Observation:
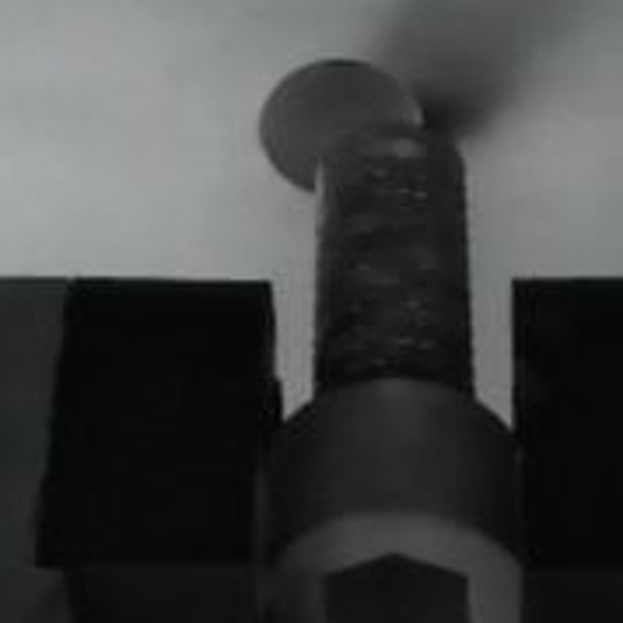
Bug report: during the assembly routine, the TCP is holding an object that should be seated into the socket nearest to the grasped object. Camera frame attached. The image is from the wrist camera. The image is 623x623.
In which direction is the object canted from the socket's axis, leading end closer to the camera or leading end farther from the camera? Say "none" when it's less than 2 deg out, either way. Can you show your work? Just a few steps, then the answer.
If it were straight, the object would be seen about 34° from end-on
It's seen about 44° from end-on
Its tail end leans 44 - 34 = 10° farther from the camera, so its leading end points closer to the camera
So: closer

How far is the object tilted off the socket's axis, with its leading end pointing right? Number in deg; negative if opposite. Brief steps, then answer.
Leading end at (390, 169)
20 mm back along its center line: (394, 461)
If it were straight, that would be at (388, 406)
The difference has a component of 7.9 px right
At about 20.57 px/mm, that's 7.9 / 20.57 = 0.4 mm
Its tail end leans asin(0.4 / 20) = 1° that way, so its leading end points left
So: -1

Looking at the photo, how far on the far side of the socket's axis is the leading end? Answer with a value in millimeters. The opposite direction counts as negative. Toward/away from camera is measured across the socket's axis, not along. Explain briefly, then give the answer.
Leading end at (390, 169), socket at (340, 130)
Gap along the axis ≈ 3.9 mm
Pushed straight in, it lands at (390, 130)
Its miss has a component of 1.7 px closer to the camera
Scale that way ≈ 15.04 px/mm
Offset = 1.7 / 15.04 = 0.1 mm
So: -0.1

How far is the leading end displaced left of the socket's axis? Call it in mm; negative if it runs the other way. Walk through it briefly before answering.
Leading end at (390, 169), socket at (340, 130)
Gap along the axis ≈ 3.9 mm
Pushed straight in, it lands at (390, 130)
Its miss has a component of 50.1 px right
Scale that way ≈ 17.63 px/mm
Offset = 50.1 / 17.63 = 2.8 mm
So: -2.8

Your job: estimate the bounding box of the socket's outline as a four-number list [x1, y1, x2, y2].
[261, 61, 419, 196]

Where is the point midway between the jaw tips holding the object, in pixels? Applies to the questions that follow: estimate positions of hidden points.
(394, 334)

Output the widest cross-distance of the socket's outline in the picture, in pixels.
159

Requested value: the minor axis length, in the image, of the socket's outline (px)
135
